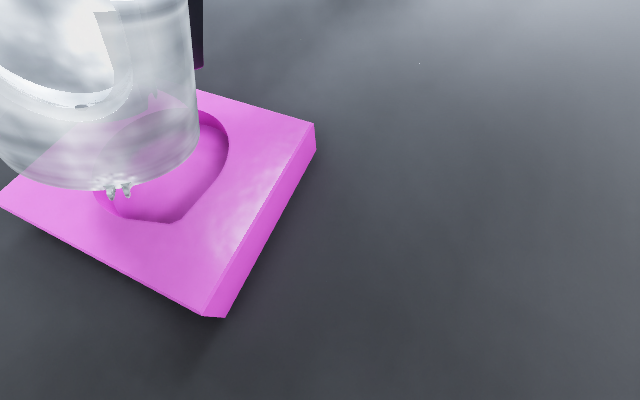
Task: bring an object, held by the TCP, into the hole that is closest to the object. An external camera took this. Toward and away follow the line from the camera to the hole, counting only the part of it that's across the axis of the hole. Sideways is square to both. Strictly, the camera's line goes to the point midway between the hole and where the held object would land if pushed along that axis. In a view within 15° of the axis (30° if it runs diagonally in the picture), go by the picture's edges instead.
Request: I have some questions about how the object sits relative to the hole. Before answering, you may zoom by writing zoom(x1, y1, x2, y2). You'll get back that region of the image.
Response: zoom(0, 0, 370, 370)
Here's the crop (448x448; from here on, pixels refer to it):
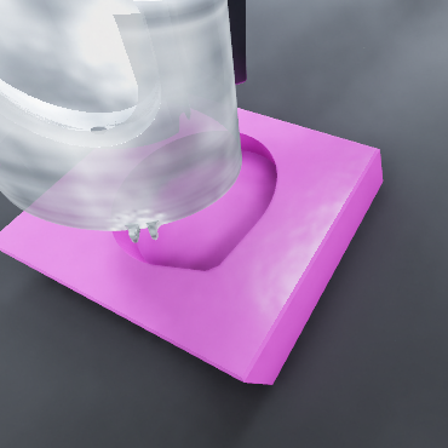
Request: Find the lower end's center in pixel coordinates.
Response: (135, 158)
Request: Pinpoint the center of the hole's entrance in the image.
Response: (196, 194)
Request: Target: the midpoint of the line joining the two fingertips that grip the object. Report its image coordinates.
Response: (116, 114)
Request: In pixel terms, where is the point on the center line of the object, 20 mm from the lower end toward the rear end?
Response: (108, 96)
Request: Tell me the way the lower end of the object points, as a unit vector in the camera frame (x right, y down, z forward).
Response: [-0.30, 0.57, 0.76]
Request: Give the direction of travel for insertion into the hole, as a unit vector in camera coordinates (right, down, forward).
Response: [0.05, 0.46, 0.89]
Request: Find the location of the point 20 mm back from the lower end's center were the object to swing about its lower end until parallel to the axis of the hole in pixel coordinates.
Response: (69, 100)
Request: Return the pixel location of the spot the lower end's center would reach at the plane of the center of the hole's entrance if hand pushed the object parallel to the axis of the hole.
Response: (183, 200)
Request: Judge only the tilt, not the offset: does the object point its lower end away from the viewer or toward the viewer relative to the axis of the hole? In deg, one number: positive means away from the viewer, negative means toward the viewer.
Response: 10
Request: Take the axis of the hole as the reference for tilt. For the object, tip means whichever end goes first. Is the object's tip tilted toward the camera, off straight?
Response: No.
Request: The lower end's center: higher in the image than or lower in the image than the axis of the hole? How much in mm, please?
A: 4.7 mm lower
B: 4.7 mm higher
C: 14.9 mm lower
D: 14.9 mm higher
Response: A
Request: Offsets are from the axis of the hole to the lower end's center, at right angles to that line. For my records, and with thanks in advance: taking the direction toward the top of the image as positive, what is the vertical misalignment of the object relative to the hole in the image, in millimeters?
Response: -4.7 mm
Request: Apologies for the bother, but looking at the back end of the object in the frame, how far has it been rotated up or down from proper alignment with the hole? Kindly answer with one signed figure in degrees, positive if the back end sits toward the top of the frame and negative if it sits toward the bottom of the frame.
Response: +20°
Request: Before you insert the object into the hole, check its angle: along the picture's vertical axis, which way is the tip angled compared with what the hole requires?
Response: Down
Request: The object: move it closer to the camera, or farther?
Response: Closer
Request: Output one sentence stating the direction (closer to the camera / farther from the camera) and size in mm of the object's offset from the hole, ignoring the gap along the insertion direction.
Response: The object is 1.4 mm farther from the camera.
